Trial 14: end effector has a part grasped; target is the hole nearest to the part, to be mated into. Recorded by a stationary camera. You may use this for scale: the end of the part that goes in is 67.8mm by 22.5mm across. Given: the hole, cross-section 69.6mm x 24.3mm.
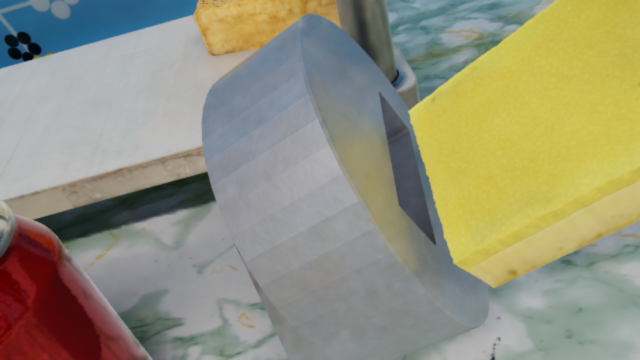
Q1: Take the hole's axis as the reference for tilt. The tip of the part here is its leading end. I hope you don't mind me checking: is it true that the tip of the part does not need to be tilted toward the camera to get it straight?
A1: No
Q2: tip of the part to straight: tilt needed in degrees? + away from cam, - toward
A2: -6°
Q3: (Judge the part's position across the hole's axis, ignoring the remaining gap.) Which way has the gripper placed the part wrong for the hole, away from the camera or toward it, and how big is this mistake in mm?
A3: Toward the camera, 16.3 mm.
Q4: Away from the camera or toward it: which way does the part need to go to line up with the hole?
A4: away
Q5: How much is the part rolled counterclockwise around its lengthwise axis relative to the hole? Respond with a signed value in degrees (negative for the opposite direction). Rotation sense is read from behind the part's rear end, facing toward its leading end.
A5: 7
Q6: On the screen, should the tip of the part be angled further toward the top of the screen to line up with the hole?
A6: Yes
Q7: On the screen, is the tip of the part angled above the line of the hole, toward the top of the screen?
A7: No
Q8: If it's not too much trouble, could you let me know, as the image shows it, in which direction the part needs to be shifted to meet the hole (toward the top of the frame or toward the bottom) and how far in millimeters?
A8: Toward the top of the frame, 16.2 mm
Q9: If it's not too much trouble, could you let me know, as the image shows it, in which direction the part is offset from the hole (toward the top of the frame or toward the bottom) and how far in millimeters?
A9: Toward the bottom of the frame, 16.2 mm
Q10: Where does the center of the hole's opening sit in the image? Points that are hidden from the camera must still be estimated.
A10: (404, 160)
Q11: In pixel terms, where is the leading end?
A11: (444, 192)
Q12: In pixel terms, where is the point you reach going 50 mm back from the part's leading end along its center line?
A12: (589, 104)
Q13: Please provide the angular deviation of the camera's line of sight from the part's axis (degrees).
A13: 73°
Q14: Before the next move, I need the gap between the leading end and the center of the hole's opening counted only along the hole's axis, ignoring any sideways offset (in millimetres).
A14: 10.5 mm
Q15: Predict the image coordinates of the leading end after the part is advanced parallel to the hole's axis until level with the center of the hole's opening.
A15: (416, 206)
